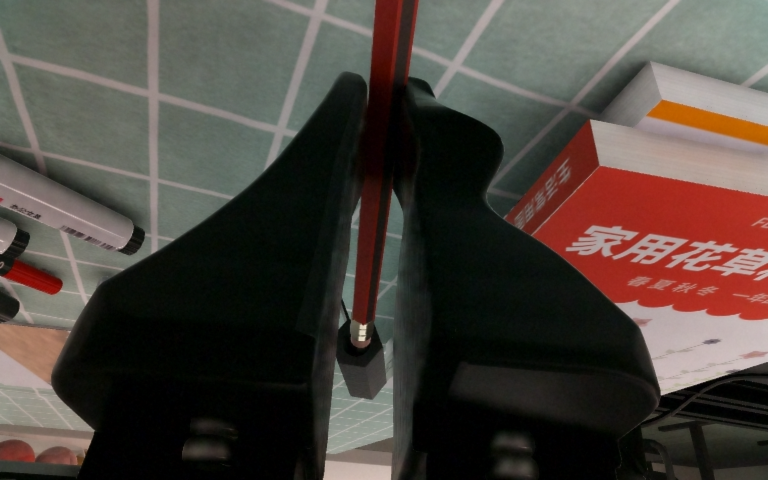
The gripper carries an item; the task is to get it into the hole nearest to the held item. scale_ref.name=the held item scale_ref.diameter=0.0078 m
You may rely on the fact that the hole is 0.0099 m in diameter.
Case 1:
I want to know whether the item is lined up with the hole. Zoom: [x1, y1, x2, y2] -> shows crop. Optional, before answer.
[310, 270, 410, 370]
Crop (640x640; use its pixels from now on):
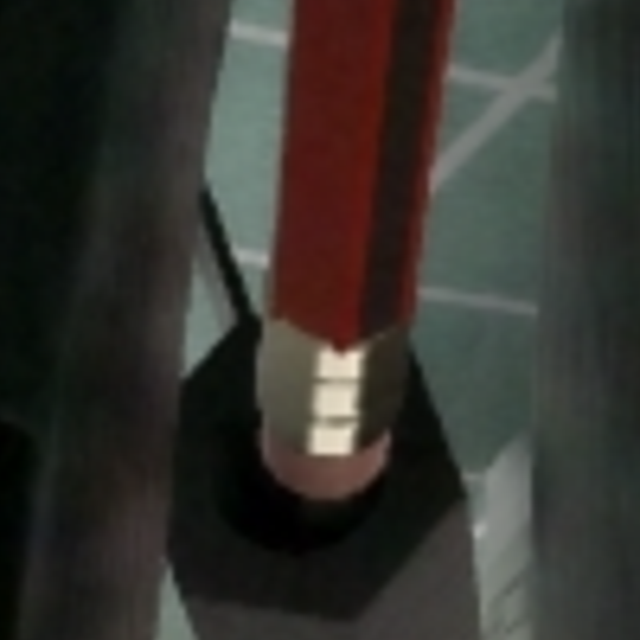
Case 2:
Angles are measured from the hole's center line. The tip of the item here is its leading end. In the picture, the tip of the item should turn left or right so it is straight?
right
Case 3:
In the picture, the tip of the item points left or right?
left
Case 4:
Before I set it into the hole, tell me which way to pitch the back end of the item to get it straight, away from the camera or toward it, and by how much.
Toward the camera by 8°
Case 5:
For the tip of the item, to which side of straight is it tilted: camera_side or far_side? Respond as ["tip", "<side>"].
["tip", "camera_side"]
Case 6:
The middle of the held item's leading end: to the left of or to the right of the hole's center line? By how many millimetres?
Right, 2 mm
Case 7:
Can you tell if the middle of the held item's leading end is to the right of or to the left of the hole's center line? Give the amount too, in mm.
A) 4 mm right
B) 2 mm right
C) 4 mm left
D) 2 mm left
B
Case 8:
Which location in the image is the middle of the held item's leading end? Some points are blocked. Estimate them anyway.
x=323, y=449
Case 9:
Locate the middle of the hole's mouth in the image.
x=297, y=464
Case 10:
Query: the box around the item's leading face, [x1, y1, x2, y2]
[259, 393, 386, 507]
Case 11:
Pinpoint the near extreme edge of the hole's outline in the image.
x=317, y=552
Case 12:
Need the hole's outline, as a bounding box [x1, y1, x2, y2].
[206, 375, 387, 555]
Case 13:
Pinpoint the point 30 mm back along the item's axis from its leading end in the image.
x=355, y=144
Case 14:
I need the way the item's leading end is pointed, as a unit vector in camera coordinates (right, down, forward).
[-0.09, 0.63, 0.77]
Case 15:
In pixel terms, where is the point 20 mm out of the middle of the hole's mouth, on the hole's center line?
x=265, y=334
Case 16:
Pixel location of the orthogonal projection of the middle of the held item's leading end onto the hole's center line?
x=293, y=449
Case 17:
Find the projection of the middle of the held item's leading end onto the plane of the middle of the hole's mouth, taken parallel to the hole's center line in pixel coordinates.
x=326, y=463
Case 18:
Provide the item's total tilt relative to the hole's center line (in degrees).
11°
